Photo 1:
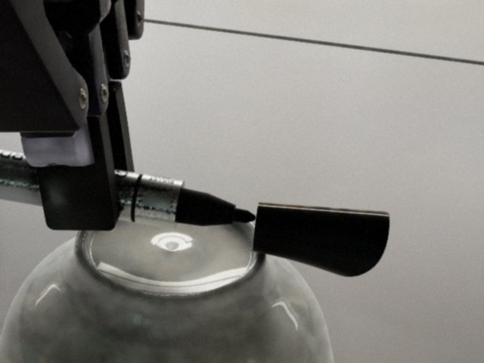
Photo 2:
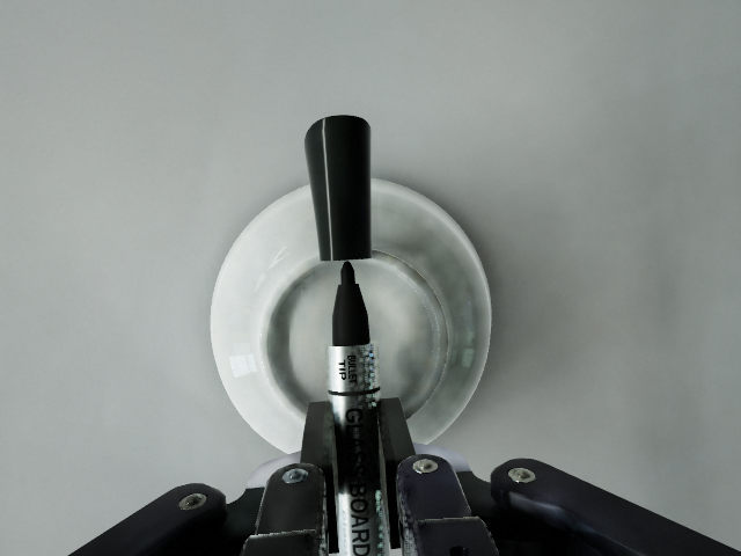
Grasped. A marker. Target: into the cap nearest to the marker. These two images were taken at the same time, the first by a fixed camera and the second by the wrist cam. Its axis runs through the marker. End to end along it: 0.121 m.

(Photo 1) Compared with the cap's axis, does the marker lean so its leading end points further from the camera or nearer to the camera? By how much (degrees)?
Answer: 2° further
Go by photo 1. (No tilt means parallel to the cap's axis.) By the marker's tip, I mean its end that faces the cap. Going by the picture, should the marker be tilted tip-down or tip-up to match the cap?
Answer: tip-up
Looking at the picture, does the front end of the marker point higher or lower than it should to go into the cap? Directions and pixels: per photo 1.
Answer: lower
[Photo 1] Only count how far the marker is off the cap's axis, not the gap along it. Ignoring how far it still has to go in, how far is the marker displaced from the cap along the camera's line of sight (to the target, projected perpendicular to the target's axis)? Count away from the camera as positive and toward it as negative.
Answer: -2.0 mm
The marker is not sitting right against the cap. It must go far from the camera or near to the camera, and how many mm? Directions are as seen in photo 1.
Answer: Far from the camera, by 2.0 mm.
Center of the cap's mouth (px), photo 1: (256, 226)
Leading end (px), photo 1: (255, 218)
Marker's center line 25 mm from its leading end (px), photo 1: (175, 204)
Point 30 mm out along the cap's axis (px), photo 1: (160, 215)
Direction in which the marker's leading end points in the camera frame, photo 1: [0.99, 0.17, -0.04]
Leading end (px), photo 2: (346, 260)
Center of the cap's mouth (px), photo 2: (345, 259)
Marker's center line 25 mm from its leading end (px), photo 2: (351, 347)
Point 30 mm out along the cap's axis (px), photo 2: (351, 360)
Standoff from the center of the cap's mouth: 0.3 mm
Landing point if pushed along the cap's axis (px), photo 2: (346, 259)
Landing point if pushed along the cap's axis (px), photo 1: (256, 218)
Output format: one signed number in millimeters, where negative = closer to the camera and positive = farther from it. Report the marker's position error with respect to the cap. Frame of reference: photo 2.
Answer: -3.3
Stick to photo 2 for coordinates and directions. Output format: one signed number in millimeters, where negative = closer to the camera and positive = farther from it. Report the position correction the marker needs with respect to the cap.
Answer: 3.3
